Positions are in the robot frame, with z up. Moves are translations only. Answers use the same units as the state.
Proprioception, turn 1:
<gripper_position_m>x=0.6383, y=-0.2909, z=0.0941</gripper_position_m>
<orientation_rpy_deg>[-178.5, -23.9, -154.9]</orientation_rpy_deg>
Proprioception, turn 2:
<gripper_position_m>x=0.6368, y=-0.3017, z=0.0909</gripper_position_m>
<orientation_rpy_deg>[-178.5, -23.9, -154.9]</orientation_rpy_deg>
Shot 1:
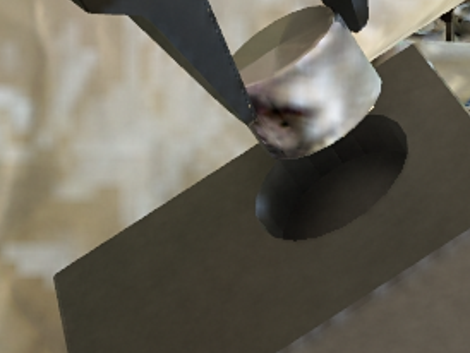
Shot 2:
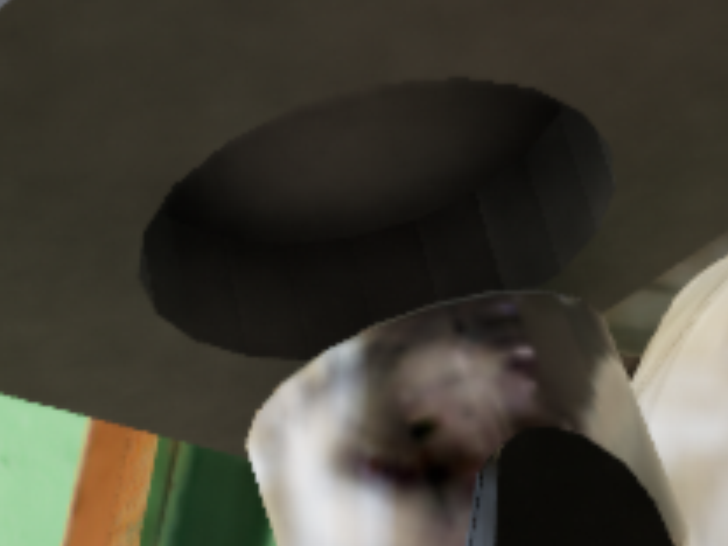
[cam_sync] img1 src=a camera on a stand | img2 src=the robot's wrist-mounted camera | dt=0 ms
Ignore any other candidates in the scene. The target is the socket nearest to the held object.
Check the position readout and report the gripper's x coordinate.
0.6368

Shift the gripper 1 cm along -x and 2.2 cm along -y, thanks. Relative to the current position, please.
x=-0.0100, y=-0.0220, z=0.0000
